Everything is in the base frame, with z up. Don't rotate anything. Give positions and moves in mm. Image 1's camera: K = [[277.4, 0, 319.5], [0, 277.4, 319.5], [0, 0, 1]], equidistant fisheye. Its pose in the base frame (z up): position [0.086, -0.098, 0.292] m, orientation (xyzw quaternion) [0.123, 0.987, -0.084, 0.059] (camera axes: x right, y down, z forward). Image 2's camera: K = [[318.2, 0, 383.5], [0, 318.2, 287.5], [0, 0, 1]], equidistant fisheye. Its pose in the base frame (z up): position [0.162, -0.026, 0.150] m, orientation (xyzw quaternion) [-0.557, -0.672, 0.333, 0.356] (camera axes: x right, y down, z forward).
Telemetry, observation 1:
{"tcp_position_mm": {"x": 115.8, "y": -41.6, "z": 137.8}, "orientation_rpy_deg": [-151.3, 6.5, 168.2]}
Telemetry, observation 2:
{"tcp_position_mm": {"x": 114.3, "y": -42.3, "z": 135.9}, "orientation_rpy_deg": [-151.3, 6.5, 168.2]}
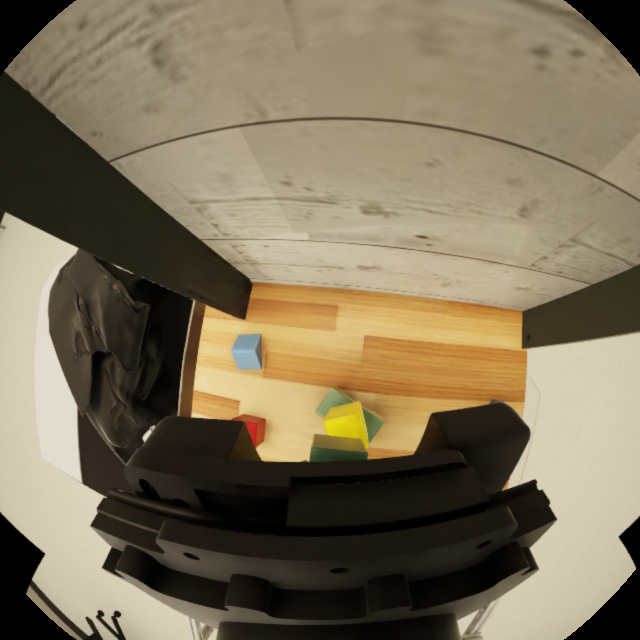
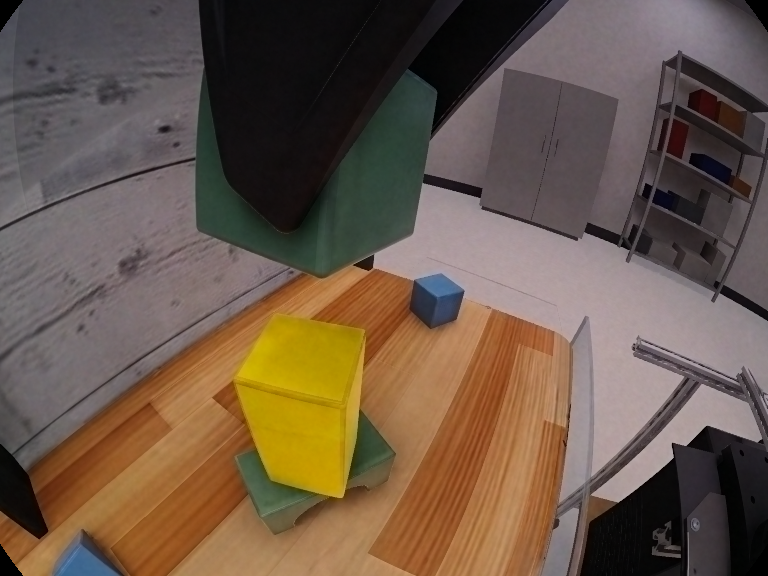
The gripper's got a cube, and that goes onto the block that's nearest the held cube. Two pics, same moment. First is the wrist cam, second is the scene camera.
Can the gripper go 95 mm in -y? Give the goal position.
{"x": 114.3, "y": -137.3, "z": 135.9}
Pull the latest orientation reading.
[-151.3, 6.5, 168.2]
